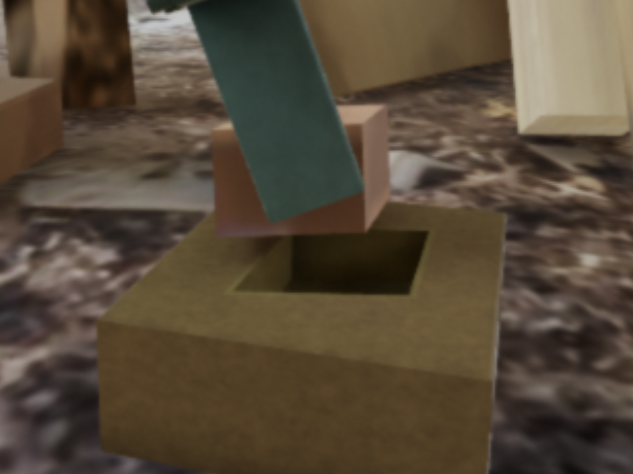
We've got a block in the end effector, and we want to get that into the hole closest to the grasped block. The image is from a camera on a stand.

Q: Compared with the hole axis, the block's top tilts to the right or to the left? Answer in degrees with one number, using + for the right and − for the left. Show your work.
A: Leading end at [310, 215]
10 mm back along its center line: [308, 177]
If it were straight, that would be at [310, 178]
The difference has a component of 2.3 px to the left
At about 3.89 px/mm, that's 2.3 / 3.89 = 0.6 mm
Its top leans asin(0.6 / 10) = 3° that way, so its leading end points to the right
So: -3

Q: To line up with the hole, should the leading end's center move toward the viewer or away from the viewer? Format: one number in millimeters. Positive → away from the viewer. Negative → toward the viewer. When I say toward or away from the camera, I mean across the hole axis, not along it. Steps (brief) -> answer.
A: Leading end at [310, 215], hole at [339, 258]
Gap along the axis ≈ 4.6 mm
Pushed straight in, it lands at [309, 232]
Its miss has a component of 25.3 px away from the viewer
Scale that way ≈ 1.53 px/mm
Offset = 25.3 / 1.53 = 16.5 mm
So: -16.5

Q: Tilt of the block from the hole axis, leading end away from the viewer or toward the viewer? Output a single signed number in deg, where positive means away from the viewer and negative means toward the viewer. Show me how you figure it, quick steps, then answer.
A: If it were straight, the block would be seen about 70° from end-on
It's seen about 76° from end-on
Its top leans 76 - 70 = 6° away from the viewer, so its leading end points toward the viewer
So: -6
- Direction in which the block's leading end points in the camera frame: [0.04, 1.00, 0.08]
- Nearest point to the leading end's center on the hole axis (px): [339, 240]
